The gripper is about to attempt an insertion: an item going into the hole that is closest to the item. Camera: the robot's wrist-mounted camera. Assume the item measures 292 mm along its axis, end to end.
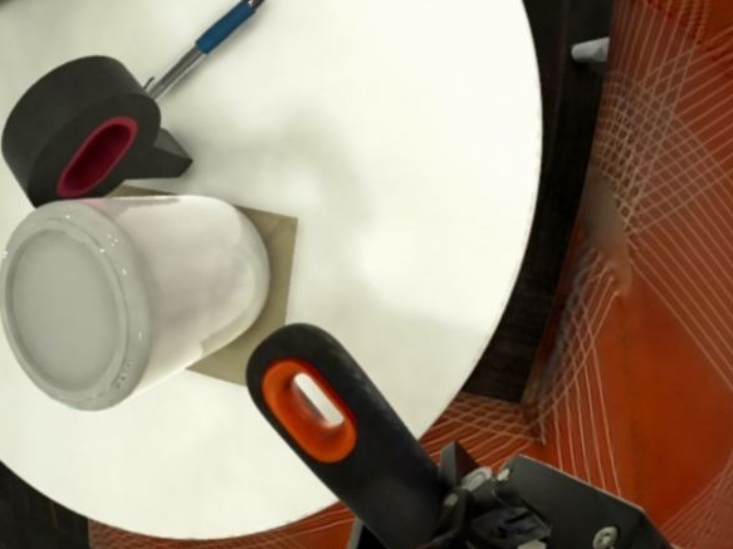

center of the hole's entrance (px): (97, 158)
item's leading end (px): (264, 338)
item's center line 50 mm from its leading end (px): (361, 442)
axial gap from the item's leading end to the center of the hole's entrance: 110.6 mm
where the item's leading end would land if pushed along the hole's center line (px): (88, 125)
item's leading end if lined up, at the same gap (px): (256, 350)
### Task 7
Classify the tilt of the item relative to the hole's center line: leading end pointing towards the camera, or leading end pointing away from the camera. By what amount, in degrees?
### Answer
towards, 0.2°
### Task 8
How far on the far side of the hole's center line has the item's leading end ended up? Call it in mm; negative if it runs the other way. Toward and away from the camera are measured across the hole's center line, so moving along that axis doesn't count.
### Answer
-25.7
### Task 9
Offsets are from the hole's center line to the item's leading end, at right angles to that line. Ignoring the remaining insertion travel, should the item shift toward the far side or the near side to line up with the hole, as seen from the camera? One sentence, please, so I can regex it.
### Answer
It should shift toward the far side.
